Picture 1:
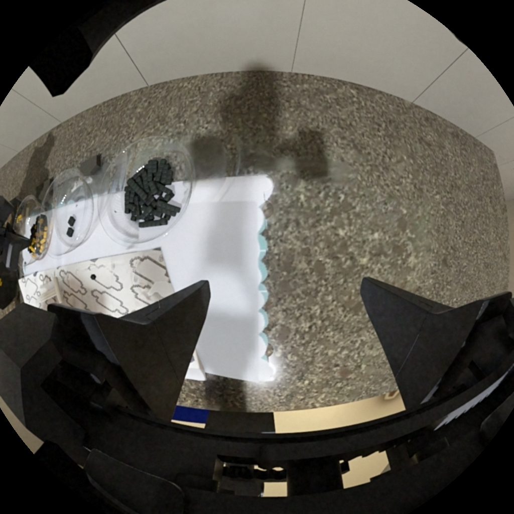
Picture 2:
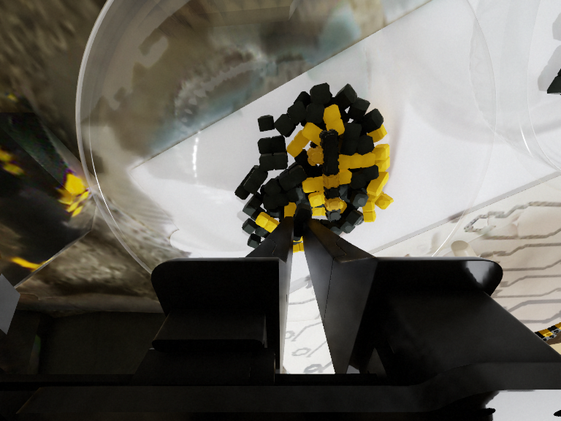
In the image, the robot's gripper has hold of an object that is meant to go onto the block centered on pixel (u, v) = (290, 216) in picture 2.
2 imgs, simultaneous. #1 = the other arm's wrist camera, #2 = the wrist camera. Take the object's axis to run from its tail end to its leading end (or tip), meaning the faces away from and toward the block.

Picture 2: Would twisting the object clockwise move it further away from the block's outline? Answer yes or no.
Yes
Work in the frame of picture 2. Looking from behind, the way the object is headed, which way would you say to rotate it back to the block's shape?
Counterclockwise.
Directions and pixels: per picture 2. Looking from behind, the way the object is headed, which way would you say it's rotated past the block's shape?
Clockwise.
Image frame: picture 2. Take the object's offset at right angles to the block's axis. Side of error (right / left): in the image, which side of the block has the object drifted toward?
Right
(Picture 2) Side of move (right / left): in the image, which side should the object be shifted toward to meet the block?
Left
